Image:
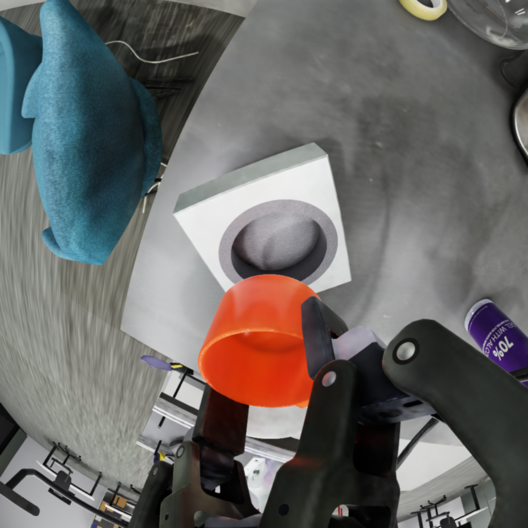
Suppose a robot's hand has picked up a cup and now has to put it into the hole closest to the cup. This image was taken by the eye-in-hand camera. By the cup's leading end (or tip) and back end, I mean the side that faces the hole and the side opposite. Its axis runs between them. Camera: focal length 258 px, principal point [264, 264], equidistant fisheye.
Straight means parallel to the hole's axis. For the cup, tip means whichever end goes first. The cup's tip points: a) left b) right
b
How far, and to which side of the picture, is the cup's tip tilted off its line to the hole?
9.2° to the right
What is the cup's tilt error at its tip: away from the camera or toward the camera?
The tip is off by 12.6° away from the camera.
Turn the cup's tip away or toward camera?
toward
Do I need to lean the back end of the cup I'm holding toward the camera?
No.
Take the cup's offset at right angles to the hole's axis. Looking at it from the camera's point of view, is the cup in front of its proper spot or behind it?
behind
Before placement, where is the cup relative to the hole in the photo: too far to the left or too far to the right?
It's too far to the left.
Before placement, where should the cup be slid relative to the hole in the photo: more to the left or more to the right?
It should be slid more to the right.
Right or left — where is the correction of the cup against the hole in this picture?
Right
